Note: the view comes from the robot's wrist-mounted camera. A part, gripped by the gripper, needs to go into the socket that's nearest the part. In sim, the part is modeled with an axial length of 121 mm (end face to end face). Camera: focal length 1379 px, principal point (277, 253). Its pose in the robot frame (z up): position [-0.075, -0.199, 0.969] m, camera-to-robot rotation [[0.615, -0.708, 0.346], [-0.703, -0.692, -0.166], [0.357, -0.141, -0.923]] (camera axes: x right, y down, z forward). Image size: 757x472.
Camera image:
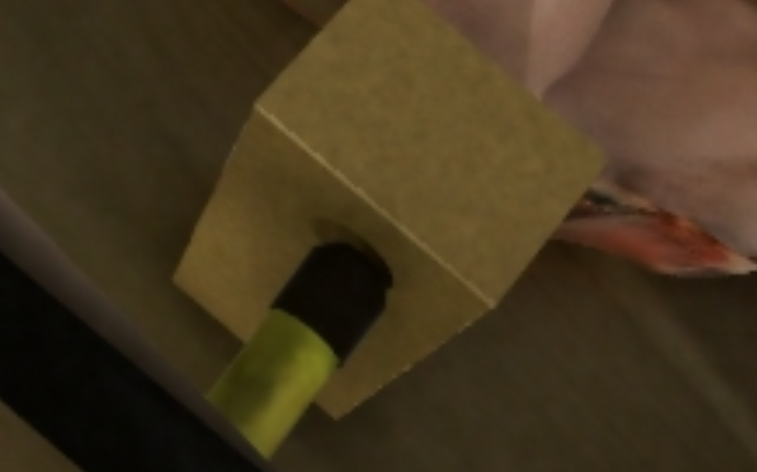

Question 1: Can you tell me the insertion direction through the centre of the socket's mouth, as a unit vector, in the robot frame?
[1.00, 0.00, 0.00]

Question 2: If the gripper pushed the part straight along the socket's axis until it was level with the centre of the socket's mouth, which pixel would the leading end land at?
(375, 245)

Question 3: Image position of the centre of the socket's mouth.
(352, 251)

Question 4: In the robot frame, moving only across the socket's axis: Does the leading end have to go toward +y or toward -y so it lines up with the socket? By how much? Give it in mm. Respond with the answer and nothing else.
+y, 0.3 mm

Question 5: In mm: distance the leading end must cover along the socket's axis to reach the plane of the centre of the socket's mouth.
3.3 mm

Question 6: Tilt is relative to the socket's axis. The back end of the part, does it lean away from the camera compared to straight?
Yes

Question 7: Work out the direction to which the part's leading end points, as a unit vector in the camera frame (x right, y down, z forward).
[0.63, -0.73, 0.26]

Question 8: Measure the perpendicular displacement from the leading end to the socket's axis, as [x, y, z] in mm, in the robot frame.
[0.0, 0.3, -7.6]

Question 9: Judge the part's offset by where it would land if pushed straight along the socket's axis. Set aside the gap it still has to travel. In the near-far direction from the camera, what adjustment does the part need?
Move it farther from the camera.

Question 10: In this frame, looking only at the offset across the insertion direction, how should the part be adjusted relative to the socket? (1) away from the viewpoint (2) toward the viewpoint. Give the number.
1

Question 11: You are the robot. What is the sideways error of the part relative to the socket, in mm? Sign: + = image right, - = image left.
+2.1 mm

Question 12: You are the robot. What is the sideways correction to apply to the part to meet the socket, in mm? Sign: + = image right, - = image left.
-2.1 mm

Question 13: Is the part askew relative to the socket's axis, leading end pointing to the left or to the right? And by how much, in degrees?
0°

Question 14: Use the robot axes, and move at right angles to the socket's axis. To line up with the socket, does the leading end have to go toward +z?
no

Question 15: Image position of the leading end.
(362, 262)

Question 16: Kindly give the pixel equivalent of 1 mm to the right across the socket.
6.8

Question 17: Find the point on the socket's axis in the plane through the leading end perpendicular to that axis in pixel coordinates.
(338, 267)

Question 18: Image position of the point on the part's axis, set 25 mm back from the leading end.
(249, 396)

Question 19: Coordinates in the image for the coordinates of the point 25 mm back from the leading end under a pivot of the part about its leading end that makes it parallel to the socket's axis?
(251, 393)
